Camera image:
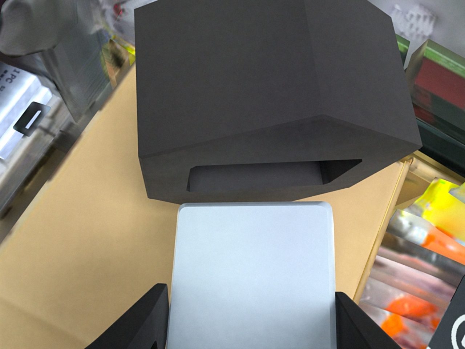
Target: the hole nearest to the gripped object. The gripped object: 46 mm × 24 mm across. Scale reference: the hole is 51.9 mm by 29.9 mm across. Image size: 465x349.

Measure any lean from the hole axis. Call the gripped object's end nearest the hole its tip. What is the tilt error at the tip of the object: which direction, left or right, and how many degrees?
Right, 8°
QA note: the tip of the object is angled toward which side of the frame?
Right
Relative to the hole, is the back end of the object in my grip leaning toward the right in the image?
No
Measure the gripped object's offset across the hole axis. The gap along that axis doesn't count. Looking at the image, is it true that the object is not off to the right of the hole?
Yes
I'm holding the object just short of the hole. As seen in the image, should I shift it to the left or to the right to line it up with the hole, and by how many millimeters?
To the right, 4.7 mm
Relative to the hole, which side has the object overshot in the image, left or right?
Left
